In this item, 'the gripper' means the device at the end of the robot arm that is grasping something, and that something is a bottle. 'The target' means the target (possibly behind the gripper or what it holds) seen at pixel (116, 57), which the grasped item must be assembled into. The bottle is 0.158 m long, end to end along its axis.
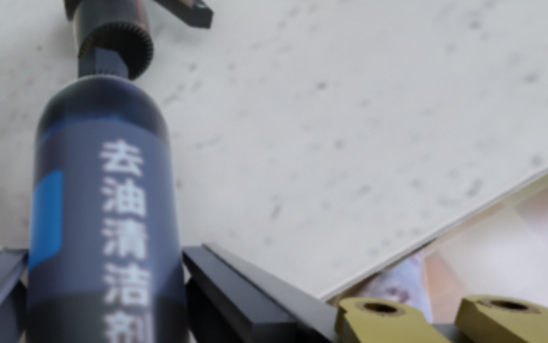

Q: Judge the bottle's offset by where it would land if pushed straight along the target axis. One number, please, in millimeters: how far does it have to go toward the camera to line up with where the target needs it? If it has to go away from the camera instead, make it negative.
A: +2 mm
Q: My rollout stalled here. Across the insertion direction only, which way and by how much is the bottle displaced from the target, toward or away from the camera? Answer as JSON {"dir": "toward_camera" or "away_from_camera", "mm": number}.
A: {"dir": "away_from_camera", "mm": 2}
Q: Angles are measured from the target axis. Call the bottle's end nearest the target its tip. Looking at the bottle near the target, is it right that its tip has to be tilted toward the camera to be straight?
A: Yes
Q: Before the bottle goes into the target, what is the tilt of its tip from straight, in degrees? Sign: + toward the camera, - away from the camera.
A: -9°
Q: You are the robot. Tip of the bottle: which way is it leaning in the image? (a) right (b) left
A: a
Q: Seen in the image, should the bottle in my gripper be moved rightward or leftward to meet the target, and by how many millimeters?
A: Rightward, 7 mm
